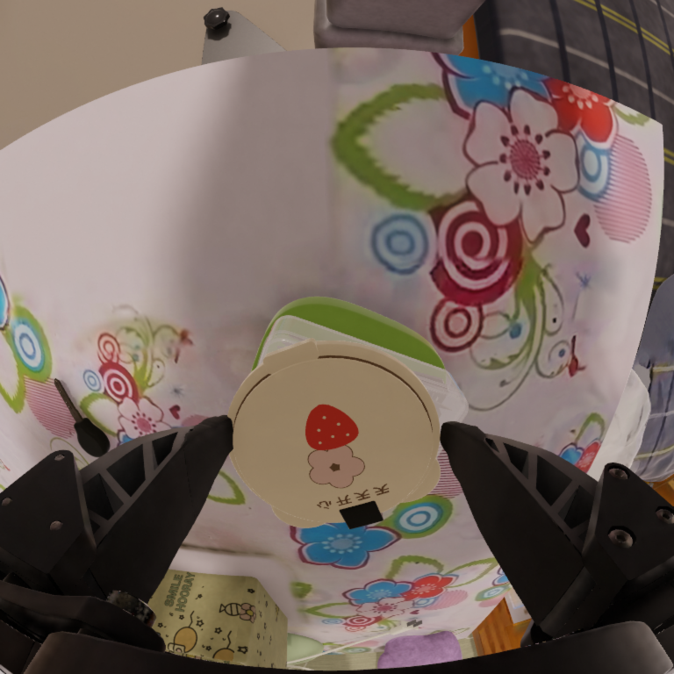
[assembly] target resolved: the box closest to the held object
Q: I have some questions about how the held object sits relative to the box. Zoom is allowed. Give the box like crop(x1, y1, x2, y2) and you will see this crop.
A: crop(120, 230, 540, 650)
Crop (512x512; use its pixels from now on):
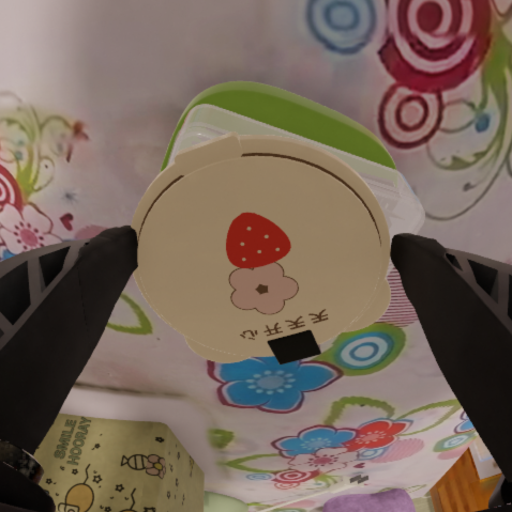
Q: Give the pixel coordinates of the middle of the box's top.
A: [284, 240]
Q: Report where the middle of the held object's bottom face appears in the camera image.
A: [263, 265]
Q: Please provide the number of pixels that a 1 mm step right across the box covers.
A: 3.0
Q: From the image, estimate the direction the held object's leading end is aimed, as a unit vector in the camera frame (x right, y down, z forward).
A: [-0.01, -0.29, 0.96]
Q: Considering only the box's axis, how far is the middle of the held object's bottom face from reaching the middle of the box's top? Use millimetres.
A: 12 mm
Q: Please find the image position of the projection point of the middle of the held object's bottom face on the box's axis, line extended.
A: [286, 264]
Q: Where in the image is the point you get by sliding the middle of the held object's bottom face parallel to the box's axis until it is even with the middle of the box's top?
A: [263, 241]
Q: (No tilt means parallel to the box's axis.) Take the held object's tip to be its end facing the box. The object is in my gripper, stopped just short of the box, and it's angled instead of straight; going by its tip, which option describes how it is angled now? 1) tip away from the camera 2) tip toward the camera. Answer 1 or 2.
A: 1
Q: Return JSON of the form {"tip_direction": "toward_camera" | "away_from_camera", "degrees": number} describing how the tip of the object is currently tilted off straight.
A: {"tip_direction": "away_from_camera", "degrees": 7}
